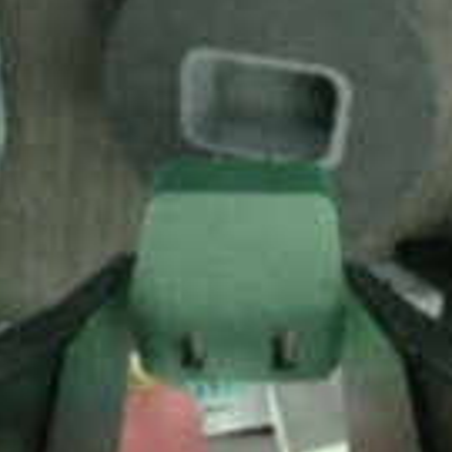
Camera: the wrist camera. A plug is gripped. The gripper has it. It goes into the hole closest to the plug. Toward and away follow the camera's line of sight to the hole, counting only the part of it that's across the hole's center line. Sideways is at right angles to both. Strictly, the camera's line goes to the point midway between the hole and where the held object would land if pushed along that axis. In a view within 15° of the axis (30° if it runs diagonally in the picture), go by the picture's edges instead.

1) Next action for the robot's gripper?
Swing the plug's tail end 16.8° left, pivoting on its leading end. Twist it 2.8° clockwise, as seen from its tail end. Move the plug 3.0 mm left and 2.5 mm towards the camera. Then slide it straight in.
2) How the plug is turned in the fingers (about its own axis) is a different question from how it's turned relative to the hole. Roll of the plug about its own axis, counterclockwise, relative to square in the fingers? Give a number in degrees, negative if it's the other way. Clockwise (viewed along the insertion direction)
0.8
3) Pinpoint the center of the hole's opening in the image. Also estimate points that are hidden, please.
(261, 109)
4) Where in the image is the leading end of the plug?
(243, 159)
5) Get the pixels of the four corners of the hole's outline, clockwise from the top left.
(192, 53), (340, 77), (329, 165), (190, 139)
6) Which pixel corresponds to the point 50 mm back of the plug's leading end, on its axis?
(238, 307)
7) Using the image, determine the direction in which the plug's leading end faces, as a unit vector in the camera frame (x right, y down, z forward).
[0.00, -0.64, 0.77]
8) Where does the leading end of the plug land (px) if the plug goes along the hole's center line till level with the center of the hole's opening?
(266, 122)
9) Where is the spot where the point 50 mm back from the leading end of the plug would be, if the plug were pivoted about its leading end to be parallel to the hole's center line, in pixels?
(174, 277)
